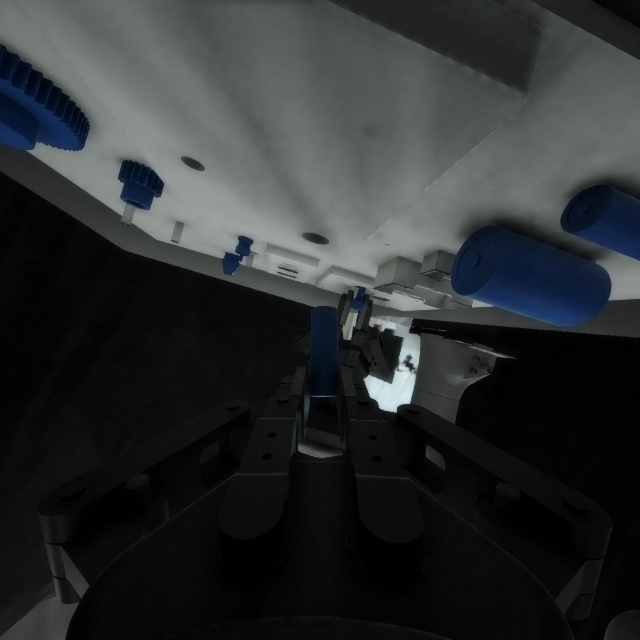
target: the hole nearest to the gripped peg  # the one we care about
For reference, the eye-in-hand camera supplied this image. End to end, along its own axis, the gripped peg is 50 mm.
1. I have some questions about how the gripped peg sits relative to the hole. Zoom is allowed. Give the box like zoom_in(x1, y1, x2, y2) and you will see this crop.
zoom_in(250, 200, 460, 410)
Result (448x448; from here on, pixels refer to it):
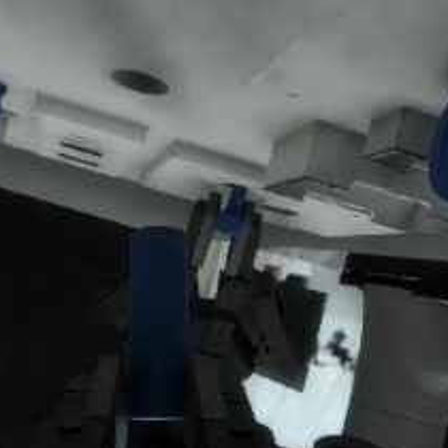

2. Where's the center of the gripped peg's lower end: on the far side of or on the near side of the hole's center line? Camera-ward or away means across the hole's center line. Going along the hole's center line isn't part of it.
Far side

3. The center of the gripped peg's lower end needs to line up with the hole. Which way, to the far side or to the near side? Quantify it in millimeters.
3.2 mm to the near side

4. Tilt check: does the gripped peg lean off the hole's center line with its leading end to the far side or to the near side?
Far side

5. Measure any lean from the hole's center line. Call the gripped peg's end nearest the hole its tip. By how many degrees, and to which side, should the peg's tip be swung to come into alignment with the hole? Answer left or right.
13 degrees, right

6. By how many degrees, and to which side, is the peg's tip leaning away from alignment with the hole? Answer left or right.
13 degrees, left
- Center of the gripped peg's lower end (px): (158, 234)
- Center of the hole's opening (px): (139, 83)
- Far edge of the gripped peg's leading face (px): (157, 242)
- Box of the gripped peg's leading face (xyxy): [130, 224, 187, 243]
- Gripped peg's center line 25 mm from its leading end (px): (158, 322)
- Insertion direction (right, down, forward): [0.25, -0.97, 0.04]
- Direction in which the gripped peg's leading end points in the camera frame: [0.01, -0.96, 0.28]
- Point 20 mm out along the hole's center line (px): (121, 152)
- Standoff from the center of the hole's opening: 39.1 mm
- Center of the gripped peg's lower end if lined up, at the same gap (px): (103, 218)
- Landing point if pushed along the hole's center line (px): (193, 101)
